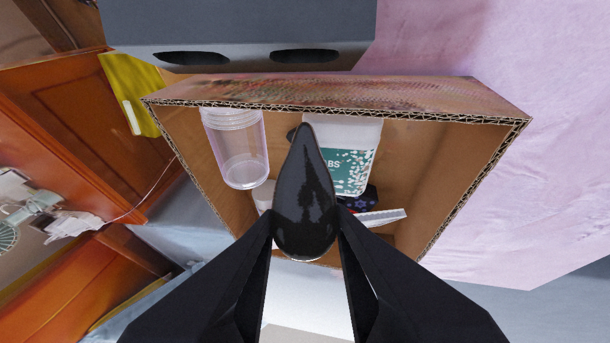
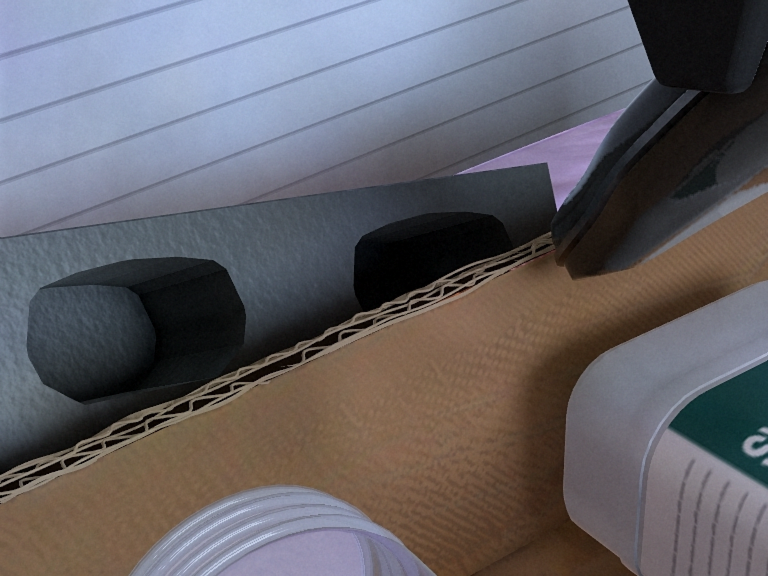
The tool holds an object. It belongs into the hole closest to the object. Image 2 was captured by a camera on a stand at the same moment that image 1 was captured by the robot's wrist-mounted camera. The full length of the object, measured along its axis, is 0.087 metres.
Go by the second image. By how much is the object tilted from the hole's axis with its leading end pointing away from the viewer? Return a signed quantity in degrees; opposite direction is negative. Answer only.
0

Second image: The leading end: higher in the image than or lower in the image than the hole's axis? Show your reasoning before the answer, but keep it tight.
Leading end at (565, 260), hole at (438, 269)
Gap along the axis ≈ 37.2 mm
Pushed straight in, it lands at (441, 288)
Its miss has a component of 18.1 px toward the bottom of the picture
Scale that way ≈ 5.05 px/mm
Offset = 18.1 / 5.05 = 3.6 mm
Final answer: lower

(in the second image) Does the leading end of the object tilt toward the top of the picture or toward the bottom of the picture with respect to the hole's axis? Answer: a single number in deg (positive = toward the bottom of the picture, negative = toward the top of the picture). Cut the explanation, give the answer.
19
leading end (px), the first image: (304, 122)
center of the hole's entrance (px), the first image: (304, 56)
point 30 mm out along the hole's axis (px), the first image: (305, 110)
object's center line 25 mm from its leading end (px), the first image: (304, 160)
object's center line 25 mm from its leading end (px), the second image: (651, 192)
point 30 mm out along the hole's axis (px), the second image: (536, 246)
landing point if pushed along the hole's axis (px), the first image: (303, 58)

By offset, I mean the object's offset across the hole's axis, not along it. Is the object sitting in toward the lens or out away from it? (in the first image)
out
